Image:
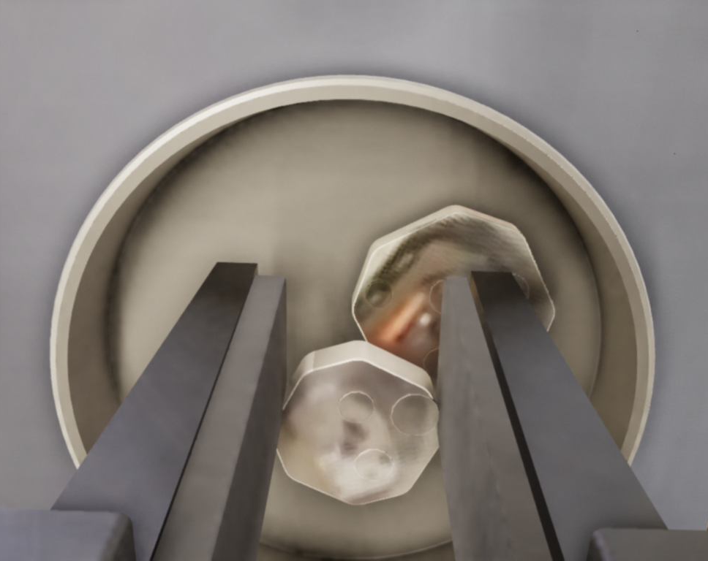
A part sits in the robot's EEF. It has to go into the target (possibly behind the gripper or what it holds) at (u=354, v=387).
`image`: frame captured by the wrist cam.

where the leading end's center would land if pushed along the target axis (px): (357, 393)
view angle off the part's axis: 33°
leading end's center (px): (357, 413)

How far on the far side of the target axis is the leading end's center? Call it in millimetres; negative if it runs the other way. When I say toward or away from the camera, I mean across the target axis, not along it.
+0.7

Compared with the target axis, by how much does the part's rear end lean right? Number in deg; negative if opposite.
-1
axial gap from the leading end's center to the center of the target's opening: 5.1 mm
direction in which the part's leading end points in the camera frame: [0.00, -0.39, 0.92]

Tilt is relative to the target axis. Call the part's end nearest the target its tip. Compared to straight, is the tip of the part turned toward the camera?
Yes
